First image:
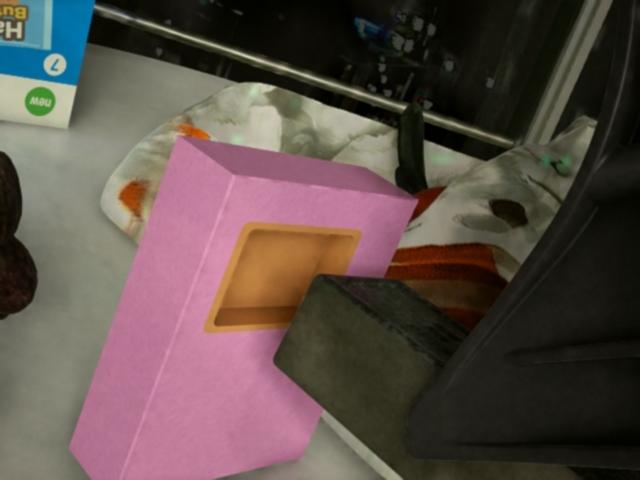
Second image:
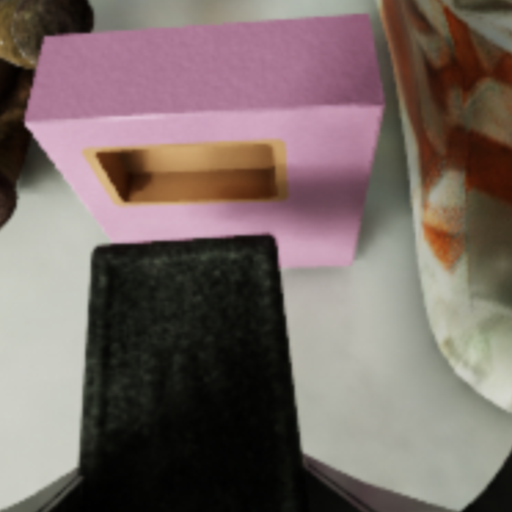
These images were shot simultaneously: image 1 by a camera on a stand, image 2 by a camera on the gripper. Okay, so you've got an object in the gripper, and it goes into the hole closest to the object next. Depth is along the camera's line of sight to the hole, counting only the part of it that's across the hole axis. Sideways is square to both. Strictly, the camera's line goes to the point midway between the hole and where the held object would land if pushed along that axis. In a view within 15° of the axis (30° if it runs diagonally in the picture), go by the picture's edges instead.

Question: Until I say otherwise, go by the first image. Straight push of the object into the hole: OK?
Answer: No. Tilt the object's rear end 4° to the near side, pivoting on its leading end. Twist it 5° counterclockwise, as seen from its rear end. Then guide it straight in.

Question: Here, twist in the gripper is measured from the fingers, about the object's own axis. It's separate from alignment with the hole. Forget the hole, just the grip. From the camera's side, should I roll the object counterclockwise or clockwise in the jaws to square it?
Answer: clockwise

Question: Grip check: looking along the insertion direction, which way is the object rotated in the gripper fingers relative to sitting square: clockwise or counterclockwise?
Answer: Counterclockwise

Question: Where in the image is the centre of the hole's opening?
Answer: (287, 278)

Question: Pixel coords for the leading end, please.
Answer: (336, 316)

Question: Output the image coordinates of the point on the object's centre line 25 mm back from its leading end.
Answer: (394, 362)

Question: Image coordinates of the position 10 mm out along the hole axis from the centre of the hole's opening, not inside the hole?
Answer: (306, 294)

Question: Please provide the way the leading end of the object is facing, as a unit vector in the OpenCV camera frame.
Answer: [-0.68, -0.49, 0.54]

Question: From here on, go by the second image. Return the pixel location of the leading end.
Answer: (187, 256)

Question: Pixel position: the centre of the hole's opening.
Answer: (190, 176)

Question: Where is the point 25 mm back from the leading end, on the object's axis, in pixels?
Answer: (190, 354)

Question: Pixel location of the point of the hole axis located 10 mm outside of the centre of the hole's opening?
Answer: (189, 207)

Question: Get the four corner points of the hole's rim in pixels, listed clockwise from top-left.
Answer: (92, 151), (272, 143), (277, 198), (123, 203)

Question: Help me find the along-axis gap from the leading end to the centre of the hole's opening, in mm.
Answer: 25

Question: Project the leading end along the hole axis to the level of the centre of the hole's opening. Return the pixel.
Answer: (191, 176)

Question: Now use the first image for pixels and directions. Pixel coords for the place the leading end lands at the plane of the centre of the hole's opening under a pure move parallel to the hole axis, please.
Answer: (288, 278)

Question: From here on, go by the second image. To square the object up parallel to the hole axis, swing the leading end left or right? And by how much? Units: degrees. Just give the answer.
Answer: 4° right

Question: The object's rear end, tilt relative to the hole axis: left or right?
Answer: Right
